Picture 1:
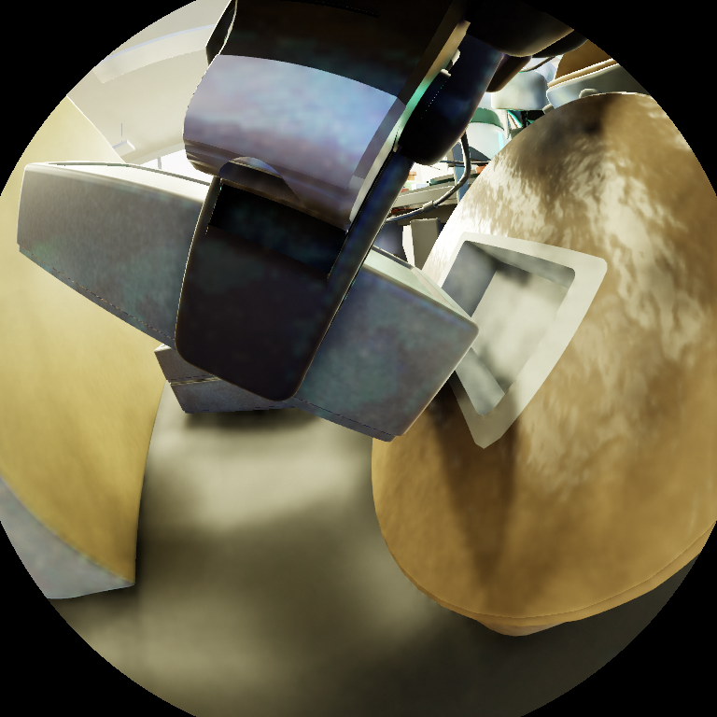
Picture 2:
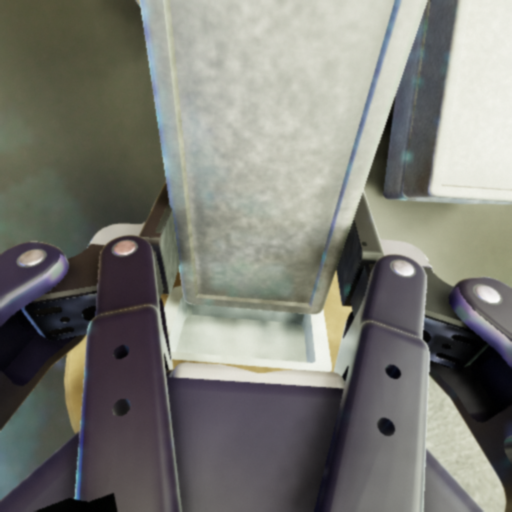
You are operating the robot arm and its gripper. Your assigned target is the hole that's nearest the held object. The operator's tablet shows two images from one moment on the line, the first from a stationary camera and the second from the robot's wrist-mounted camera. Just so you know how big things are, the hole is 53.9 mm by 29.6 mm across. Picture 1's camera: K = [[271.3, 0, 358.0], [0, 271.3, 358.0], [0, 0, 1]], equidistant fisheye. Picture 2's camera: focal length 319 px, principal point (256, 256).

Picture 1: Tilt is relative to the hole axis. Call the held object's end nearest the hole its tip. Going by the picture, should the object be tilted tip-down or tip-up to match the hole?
tip-up
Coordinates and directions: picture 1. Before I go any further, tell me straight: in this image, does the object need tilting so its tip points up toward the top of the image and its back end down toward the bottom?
Yes
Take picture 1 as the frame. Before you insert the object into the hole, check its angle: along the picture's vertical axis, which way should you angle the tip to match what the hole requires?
Up
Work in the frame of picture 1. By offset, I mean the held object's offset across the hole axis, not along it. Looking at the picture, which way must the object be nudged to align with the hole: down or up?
Up
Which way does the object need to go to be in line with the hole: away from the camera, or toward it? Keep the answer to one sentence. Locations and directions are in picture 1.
It needs to go toward the camera.
